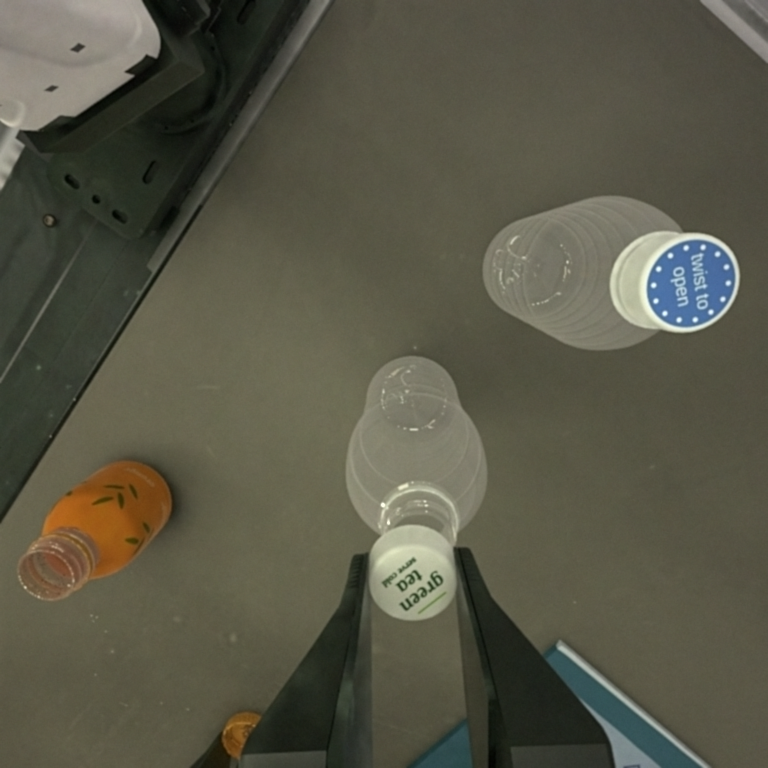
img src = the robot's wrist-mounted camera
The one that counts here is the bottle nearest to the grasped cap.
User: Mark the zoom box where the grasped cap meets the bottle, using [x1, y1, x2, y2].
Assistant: [350, 480, 510, 640]
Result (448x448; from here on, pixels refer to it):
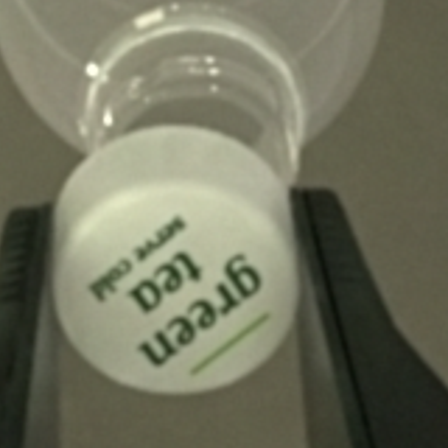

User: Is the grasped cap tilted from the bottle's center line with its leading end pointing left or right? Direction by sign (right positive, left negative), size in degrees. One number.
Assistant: -1.1

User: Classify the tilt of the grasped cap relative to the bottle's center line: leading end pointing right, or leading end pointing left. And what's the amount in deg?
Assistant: Left, 1.1 degrees

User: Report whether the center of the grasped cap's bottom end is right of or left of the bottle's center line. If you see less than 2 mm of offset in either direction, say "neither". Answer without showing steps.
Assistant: Left

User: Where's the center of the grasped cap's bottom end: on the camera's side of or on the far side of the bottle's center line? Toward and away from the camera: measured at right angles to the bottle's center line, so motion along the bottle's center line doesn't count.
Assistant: Far side

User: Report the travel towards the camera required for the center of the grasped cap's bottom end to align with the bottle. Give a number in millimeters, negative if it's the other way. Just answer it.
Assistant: +5.0

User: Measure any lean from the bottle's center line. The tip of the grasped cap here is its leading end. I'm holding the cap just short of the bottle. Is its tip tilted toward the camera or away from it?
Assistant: Toward the camera.
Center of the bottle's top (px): (195, 173)
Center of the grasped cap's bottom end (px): (173, 231)
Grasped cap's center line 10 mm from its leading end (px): (176, 281)
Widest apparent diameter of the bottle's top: 192 px
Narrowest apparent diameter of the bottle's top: 171 px
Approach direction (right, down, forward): [0.04, -0.23, 0.97]
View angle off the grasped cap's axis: 34.6 degrees
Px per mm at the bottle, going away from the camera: 7.0
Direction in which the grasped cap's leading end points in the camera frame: [0.01, -0.28, 0.96]

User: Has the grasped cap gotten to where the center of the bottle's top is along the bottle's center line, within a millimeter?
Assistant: No
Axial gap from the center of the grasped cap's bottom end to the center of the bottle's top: 5.3 mm
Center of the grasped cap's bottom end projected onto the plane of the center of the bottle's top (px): (172, 208)
